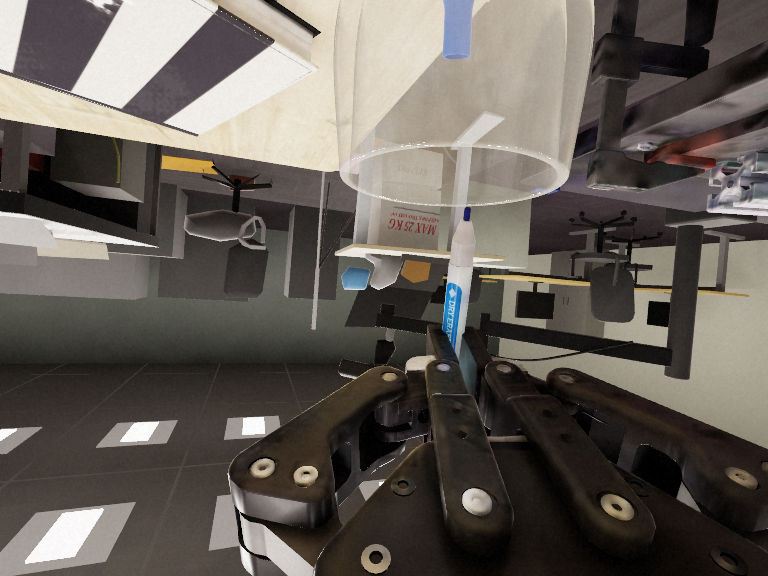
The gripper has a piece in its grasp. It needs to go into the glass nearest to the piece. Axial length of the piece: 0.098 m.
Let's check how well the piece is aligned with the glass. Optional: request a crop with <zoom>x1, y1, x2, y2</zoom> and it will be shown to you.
<zoom>230, 10, 700, 480</zoom>
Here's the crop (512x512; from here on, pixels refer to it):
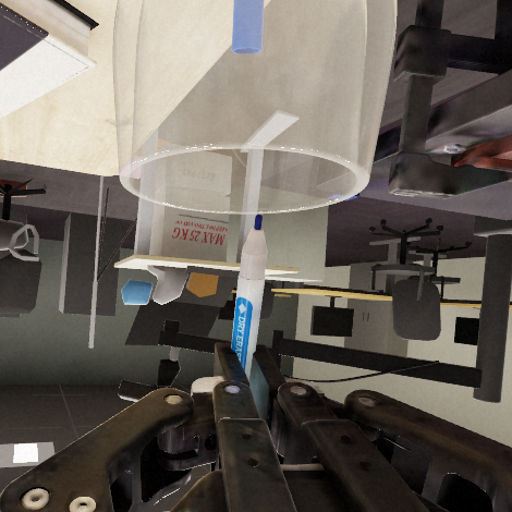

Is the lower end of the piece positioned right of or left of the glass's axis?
right

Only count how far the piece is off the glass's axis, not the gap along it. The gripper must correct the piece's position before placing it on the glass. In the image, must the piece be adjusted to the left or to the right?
To the left

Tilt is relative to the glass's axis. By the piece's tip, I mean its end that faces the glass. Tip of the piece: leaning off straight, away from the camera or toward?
Toward

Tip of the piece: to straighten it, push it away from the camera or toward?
Away

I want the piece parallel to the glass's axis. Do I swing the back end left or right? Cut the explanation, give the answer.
right

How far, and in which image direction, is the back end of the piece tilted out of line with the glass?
3° to the left

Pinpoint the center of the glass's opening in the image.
(237, 189)

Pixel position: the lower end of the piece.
(259, 214)

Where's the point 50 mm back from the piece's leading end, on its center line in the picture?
(244, 340)

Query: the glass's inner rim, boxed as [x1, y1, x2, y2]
[130, 150, 356, 212]

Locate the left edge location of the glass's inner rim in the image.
(133, 188)

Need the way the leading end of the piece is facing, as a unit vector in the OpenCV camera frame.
[0.01, -0.89, -0.45]

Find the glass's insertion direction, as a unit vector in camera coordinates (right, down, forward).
[0.06, -1.00, -0.02]

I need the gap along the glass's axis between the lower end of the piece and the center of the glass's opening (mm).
7.4 mm

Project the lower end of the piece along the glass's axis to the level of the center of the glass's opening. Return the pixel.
(260, 192)
